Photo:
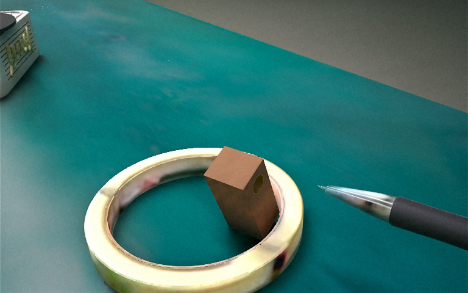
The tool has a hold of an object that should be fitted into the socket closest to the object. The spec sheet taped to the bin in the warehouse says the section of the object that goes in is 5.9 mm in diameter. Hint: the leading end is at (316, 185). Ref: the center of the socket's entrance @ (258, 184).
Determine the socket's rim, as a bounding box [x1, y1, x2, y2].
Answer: [253, 175, 263, 193]
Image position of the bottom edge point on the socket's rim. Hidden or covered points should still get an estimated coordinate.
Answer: (255, 193)
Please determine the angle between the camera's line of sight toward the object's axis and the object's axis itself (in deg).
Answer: 71.2
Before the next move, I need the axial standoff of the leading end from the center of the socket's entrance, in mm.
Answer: 24
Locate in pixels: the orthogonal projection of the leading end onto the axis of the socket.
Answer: (316, 205)
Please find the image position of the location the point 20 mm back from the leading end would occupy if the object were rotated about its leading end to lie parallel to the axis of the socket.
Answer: (374, 204)
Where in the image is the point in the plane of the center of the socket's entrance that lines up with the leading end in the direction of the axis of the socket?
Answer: (257, 165)
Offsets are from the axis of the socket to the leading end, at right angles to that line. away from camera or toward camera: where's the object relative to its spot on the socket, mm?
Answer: toward camera, 6 mm
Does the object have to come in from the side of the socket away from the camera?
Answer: No
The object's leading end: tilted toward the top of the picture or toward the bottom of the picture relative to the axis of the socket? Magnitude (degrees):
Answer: 0.7° down
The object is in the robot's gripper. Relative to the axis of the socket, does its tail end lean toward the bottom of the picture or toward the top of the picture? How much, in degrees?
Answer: 0.7° up
